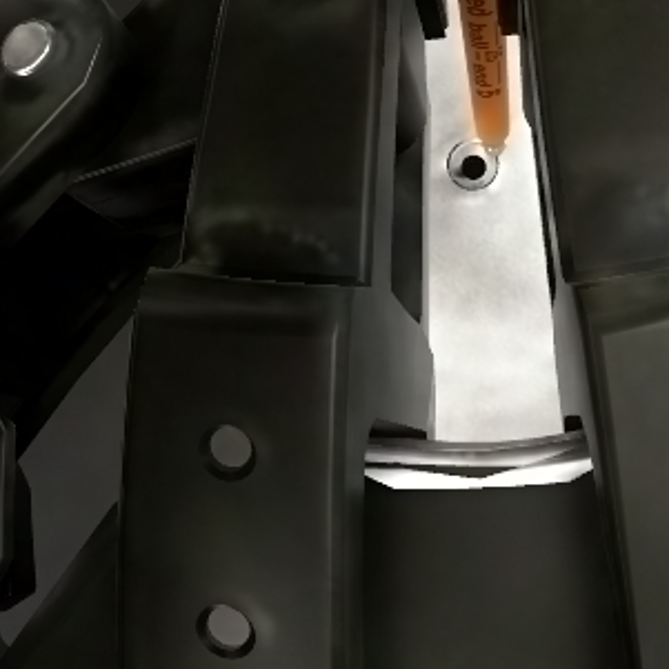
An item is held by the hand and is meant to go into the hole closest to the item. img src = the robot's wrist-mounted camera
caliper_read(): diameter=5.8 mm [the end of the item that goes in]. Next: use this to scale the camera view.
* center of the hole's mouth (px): (472, 164)
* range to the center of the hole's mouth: 20.2 cm
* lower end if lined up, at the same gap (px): (471, 157)
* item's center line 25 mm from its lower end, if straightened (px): (494, 132)
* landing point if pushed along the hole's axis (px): (494, 156)
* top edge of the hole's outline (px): (473, 141)
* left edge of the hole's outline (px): (448, 164)

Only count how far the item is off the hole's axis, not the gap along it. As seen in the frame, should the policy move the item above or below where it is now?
Below

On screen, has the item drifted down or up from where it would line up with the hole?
Up
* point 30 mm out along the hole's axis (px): (469, 149)

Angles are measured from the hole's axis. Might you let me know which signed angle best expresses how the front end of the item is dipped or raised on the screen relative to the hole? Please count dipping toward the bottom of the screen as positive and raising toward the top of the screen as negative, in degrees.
+15°

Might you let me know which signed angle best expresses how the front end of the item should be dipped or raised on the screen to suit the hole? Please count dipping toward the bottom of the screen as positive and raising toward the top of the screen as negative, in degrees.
-15°

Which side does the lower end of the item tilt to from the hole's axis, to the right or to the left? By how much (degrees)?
right, 2°

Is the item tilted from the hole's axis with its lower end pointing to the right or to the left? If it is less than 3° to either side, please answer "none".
none
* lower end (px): (494, 148)
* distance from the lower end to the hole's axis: 5.7 mm
